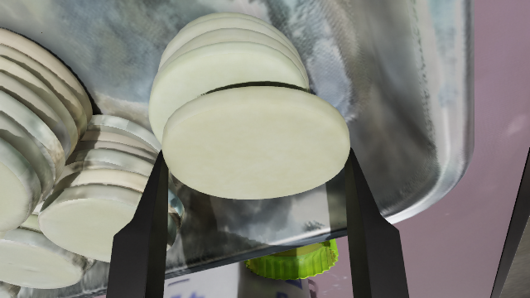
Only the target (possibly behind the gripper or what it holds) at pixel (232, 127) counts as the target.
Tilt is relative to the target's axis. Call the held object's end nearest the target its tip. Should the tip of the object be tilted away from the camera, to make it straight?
Yes
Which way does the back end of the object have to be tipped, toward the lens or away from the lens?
Toward the lens
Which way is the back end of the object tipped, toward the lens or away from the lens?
Away from the lens
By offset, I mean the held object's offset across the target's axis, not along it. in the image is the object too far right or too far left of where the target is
too far right
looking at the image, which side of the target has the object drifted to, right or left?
right
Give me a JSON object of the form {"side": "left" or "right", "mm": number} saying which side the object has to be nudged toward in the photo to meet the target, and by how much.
{"side": "left", "mm": 10.9}
